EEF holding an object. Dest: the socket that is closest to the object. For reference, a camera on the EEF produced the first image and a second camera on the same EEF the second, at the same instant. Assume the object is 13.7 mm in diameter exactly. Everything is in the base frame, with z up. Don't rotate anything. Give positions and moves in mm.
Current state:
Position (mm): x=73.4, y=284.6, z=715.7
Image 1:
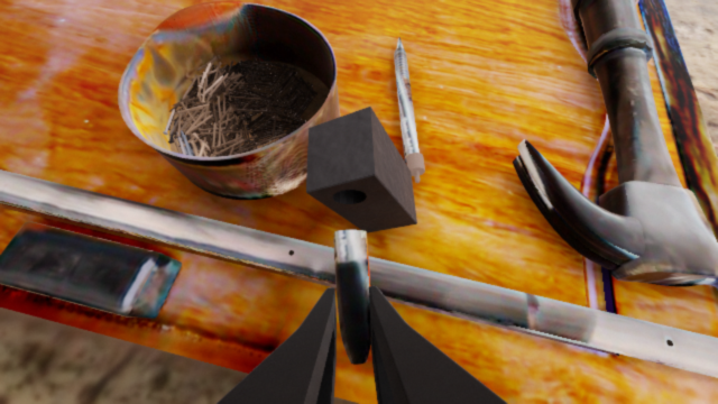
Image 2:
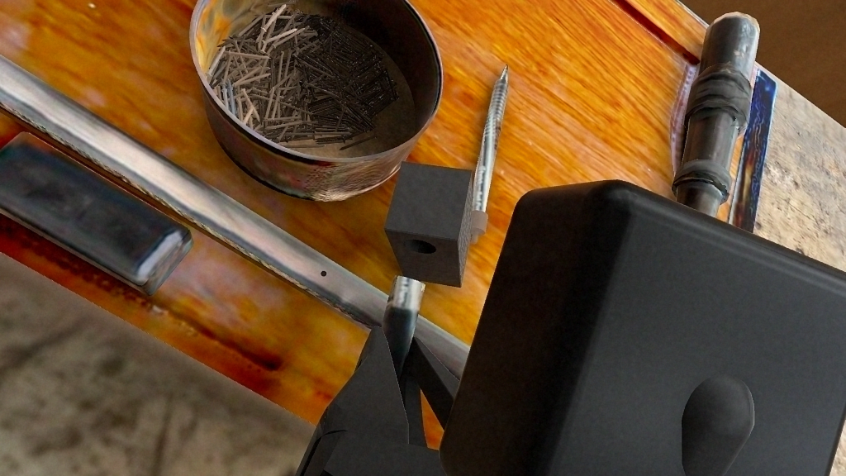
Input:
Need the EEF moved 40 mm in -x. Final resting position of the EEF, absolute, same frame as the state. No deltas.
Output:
x=33.4, y=284.6, z=715.7
